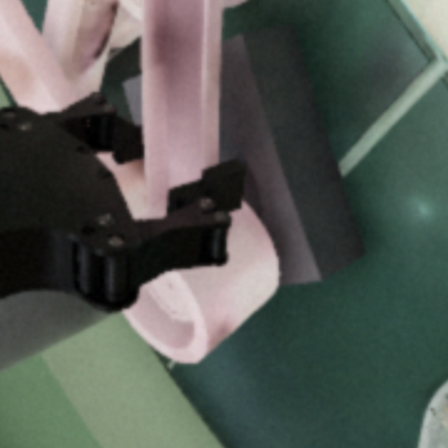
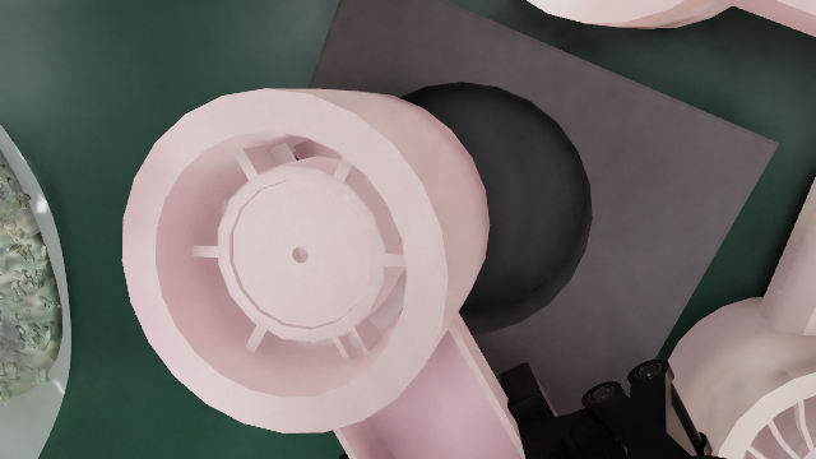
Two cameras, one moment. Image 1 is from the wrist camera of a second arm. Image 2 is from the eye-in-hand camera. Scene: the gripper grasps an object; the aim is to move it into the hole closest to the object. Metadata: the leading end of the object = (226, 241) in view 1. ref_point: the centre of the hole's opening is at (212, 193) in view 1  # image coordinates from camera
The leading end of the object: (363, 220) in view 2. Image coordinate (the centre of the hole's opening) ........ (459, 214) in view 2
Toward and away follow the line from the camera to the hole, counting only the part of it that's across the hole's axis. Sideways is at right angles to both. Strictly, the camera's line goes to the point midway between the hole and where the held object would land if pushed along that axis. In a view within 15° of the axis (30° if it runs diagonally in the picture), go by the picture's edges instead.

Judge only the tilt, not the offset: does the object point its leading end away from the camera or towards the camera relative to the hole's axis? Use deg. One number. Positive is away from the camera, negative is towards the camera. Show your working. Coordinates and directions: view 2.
Leading end at (363, 220)
30 mm back along its center line: (314, 247)
If it were straight, that would be at (336, 259)
The difference has a component of 2.0 px towards the camera
At about 4.77 px/mm, that's 2.0 / 4.77 = 0.4 mm
Its back end leans asin(0.4 / 30) = 1° that way, so its leading end points away from the camera
Answer: +1
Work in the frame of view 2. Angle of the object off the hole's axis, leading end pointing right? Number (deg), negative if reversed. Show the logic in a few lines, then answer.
Leading end at (363, 220)
30 mm back along its center line: (314, 247)
If it were straight, that would be at (336, 259)
The difference has a component of 24.8 px left
At about 5.1 px/mm, that's 24.8 / 5.1 = 4.9 mm
Its back end leans asin(4.9 / 30) = 9° that way, so its leading end points right
Answer: +9
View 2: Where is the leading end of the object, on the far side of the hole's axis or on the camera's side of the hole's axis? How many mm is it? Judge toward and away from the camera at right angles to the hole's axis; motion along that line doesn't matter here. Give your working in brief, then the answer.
View 2: leading end at (363, 220), hole at (459, 214)
View 1: leading end at (226, 241), hole at (212, 193)
Let g be the gap along the axis, d the offset away from view 2's camera, and s the offset to the right in view 2
s ≈ -20.5 mm
In view 2 it looks 5.6 mm out along the axis: 0.25 g + 0.94 d + 0.23 s = 5.6
In view 1 it looks 2.6 mm out along the axis: 0.79 g - 0.61 d - 0.07 s = 2.6
Solving: g = 8.3 mm, d = 8.8 mm
Answer: 8.8 mm to the far side
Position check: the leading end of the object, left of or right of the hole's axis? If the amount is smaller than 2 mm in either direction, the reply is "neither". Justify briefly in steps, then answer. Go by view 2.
Leading end at (363, 220), hole at (459, 214)
Gap along the axis ≈ 8.3 mm
Pushed straight in, it lands at (369, 212)
Its miss has a component of 83.3 px left
Scale that way ≈ 4.07 px/mm
Offset = 83.3 / 4.07 = 20.5 mm
Answer: left
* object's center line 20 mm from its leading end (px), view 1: (196, 264)
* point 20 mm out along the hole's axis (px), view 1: (180, 206)
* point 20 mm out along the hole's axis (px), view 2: (454, 237)
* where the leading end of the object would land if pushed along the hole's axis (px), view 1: (239, 235)
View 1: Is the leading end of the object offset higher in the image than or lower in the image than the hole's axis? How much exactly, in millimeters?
21.5 mm lower
